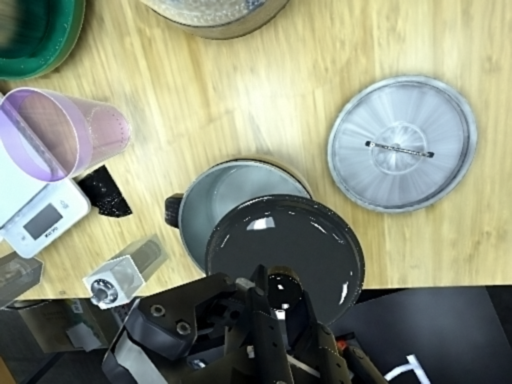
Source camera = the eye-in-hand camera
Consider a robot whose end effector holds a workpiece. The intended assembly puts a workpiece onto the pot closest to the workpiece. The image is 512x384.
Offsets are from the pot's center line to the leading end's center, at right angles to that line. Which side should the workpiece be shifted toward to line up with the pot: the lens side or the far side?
the lens side

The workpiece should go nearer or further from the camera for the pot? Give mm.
Nearer, 8 mm.

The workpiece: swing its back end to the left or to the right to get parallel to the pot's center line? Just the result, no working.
Left

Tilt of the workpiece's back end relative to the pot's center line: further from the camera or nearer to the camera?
Nearer

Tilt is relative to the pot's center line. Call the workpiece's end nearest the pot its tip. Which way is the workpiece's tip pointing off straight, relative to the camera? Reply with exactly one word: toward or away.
away

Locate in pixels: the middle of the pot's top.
(246, 233)

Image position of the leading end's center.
(281, 269)

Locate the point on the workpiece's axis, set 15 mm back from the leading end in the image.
(280, 281)

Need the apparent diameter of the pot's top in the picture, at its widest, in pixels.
147

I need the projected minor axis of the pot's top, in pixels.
129

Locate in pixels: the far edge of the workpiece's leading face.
(261, 330)

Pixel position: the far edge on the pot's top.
(230, 290)

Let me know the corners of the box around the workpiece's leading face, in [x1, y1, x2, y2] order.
[205, 193, 364, 334]

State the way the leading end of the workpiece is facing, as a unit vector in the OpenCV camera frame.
[0.13, -0.27, 0.95]

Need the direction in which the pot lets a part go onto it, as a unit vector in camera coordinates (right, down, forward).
[0.18, -0.30, 0.93]

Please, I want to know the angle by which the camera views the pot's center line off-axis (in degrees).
30

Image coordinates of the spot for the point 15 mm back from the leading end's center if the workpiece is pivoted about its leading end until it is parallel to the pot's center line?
(279, 282)

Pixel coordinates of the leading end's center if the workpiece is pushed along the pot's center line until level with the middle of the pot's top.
(283, 254)

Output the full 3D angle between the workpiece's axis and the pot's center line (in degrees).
4
